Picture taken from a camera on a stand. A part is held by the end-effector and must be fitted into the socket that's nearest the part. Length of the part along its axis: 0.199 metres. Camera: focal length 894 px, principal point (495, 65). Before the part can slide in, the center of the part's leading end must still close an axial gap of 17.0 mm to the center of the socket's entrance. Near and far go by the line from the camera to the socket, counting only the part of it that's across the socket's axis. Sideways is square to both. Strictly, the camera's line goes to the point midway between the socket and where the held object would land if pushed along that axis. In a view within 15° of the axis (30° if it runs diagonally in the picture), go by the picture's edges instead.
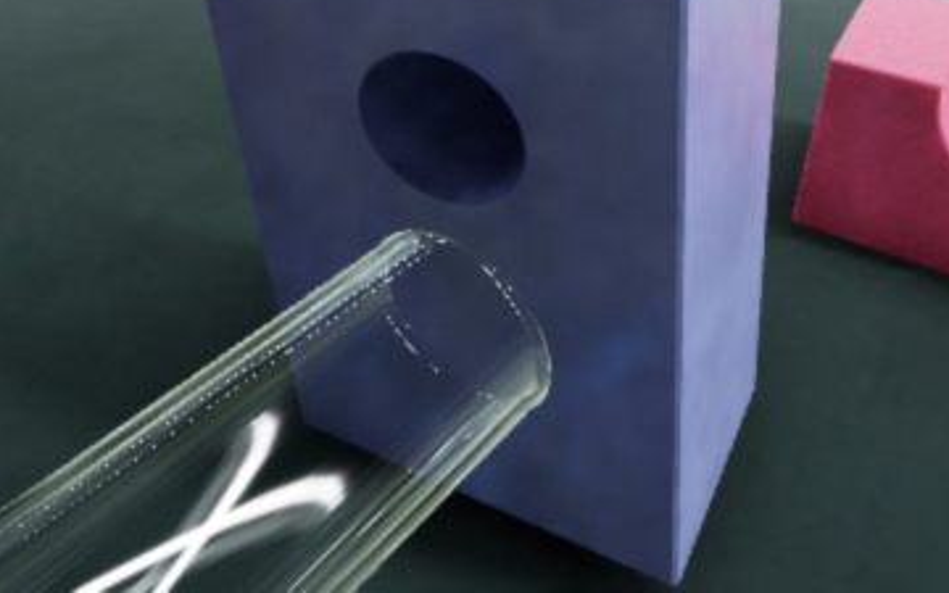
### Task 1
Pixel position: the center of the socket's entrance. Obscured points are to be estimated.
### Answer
(438, 130)
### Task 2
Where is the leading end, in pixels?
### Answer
(463, 315)
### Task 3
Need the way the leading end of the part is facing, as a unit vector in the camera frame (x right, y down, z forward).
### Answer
[0.63, -0.37, 0.68]
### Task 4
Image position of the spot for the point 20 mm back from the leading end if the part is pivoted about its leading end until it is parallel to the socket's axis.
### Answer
(322, 486)
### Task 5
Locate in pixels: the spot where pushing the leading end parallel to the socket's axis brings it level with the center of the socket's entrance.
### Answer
(546, 214)
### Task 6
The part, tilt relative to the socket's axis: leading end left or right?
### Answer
right
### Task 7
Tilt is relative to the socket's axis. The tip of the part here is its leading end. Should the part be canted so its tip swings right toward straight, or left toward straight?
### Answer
Left
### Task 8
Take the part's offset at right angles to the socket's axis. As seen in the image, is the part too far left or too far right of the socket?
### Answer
Too far right
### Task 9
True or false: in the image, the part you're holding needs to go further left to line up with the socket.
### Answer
True
